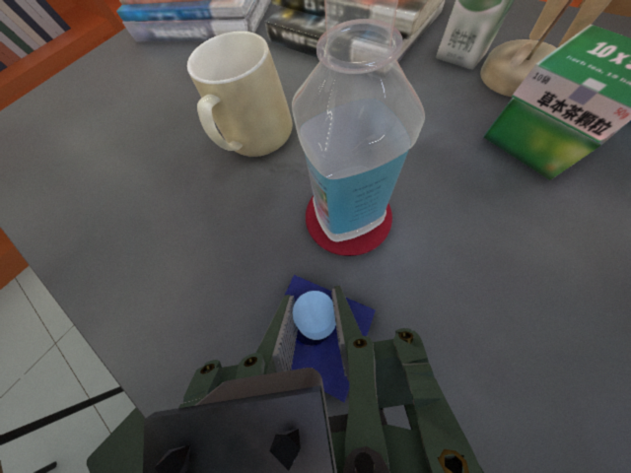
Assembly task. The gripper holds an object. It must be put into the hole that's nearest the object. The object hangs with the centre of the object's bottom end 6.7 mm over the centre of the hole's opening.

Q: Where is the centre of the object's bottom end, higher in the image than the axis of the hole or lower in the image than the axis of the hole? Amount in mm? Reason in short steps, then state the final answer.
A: Leading end at (316, 318), hole at (309, 321)
Gap along the axis ≈ 6.7 mm
Pushed straight in, it lands at (317, 318)
Its miss has a component of 3.2 px toward the top of the picture
Scale that way ≈ 1.32 px/mm
Offset = 3.2 / 1.32 = 2.4 mm
Final answer: 2.4 mm higher

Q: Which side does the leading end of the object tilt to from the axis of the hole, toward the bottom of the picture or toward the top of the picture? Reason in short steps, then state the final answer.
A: Leading end at (316, 318)
10 mm back along its center line: (315, 314)
If it were straight, that would be at (315, 317)
The difference has a component of 3.4 px toward the top of the picture
At about 1.43 px/mm, that's 3.4 / 1.43 = 2.4 mm
Its back end leans asin(2.4 / 10) = 14° that way, so its leading end points toward the bottom of the picture
Final answer: down
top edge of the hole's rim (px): (310, 297)
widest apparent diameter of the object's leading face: 42 px
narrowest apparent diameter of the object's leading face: 39 px
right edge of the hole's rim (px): (332, 321)
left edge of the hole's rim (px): (287, 321)
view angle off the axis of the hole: 8°
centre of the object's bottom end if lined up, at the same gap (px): (308, 321)
